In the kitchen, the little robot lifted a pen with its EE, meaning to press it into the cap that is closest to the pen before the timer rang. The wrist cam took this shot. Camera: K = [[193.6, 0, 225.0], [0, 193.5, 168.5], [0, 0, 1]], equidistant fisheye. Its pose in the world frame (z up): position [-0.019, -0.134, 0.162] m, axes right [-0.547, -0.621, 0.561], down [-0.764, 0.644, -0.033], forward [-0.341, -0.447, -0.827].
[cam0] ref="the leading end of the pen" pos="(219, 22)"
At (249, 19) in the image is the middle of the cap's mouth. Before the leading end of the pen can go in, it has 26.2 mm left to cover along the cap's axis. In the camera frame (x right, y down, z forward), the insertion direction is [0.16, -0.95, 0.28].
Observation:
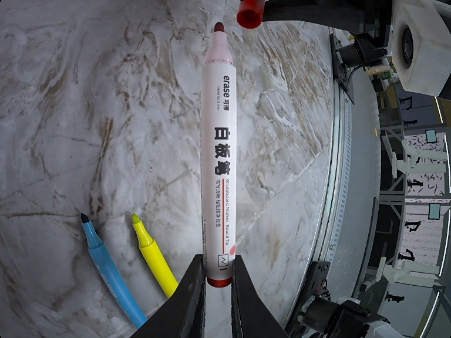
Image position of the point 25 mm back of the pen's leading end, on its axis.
(218, 66)
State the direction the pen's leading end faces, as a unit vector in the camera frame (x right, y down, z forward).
[0.00, -0.99, -0.14]
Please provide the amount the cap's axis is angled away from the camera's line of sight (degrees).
29 degrees
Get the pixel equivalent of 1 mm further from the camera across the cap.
1.3
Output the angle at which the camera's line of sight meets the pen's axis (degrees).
55 degrees
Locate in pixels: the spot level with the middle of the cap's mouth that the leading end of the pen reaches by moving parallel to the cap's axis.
(227, 2)
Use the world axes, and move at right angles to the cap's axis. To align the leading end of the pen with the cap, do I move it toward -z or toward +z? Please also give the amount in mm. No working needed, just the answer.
-z, 1.1 mm
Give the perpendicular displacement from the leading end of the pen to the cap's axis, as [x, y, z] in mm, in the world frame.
[-14.3, -9.1, -1.1]
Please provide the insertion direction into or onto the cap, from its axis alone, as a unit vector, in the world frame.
[0.54, -0.84, -0.11]
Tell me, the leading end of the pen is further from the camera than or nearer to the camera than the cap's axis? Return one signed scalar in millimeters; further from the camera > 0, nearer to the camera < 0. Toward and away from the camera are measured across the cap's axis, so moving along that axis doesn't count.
-8.2
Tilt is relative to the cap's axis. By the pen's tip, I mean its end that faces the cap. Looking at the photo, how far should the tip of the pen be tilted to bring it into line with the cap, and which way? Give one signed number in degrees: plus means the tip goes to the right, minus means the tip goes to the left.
13°
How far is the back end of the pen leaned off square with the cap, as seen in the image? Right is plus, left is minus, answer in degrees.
13°
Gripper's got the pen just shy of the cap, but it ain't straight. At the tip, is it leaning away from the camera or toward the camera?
Toward
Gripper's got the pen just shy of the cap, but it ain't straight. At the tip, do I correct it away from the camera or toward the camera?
Away
